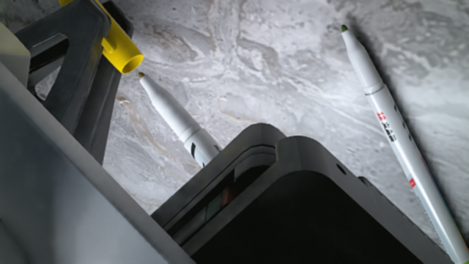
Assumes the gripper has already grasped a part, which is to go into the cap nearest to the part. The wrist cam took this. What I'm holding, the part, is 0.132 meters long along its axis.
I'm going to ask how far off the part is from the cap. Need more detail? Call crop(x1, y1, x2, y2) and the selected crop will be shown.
crop(70, 10, 200, 140)
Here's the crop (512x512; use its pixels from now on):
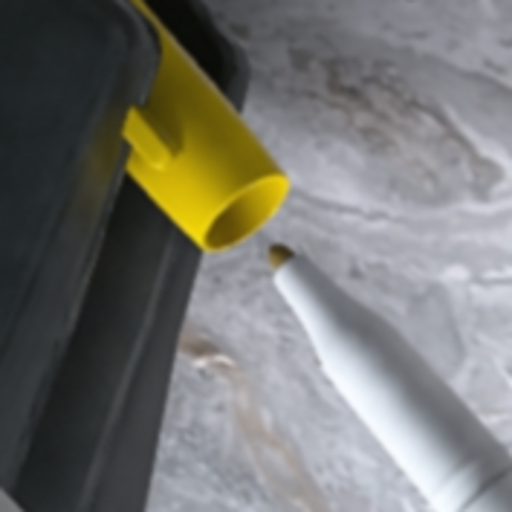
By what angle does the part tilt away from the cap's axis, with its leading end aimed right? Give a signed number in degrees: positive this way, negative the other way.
1
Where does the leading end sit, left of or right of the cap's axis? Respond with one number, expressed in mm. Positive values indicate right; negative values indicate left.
-0.2
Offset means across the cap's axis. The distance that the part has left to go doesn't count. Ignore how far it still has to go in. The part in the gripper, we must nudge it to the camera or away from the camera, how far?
Away from the camera, 6.1 mm.
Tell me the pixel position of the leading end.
(271, 246)
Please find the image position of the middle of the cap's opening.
(246, 213)
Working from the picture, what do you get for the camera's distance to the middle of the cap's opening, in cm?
21.5 cm
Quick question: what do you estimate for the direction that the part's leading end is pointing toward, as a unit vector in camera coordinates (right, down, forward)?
[-0.65, -0.74, 0.17]
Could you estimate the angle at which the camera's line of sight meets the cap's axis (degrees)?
69
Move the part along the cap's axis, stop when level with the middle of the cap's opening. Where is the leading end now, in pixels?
(228, 197)
